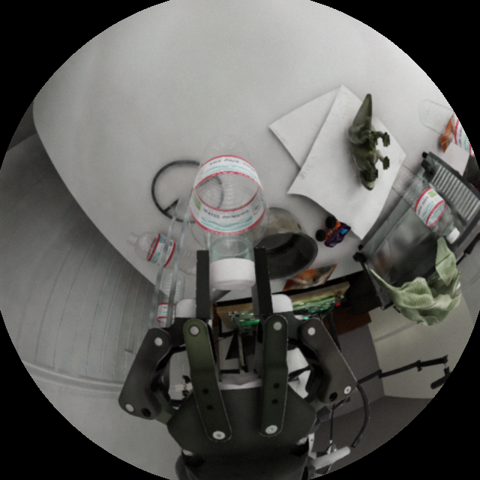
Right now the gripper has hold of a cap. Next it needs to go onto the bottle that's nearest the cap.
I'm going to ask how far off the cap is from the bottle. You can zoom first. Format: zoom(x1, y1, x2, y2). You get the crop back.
zoom(180, 220, 280, 320)
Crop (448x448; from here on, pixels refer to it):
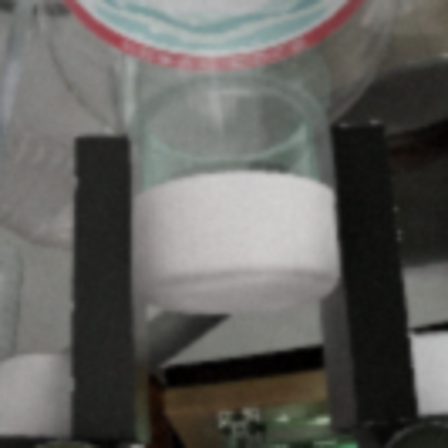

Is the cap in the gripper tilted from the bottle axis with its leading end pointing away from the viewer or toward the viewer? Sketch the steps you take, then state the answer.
Leading end at (233, 211)
10 mm back along its center line: (237, 285)
If it were straight, that would be at (237, 278)
The difference has a component of 9.4 px away from the viewer
At about 3.76 px/mm, that's 9.4 / 3.76 = 2.5 mm
Its rear end leans asin(2.5 / 10) = 14° that way, so its leading end points toward the viewer
Answer: Toward
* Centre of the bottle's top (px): (227, 147)
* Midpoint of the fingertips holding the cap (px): (229, 160)
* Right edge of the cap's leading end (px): (338, 205)
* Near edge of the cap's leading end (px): (230, 172)
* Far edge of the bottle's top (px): (231, 205)
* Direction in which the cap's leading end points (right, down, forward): [-0.07, -0.88, 0.47]
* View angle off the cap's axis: 71°
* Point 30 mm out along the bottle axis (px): (240, 347)
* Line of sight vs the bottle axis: 52°
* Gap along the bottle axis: 10.6 mm
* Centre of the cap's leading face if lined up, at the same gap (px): (231, 211)
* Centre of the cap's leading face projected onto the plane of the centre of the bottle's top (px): (229, 148)
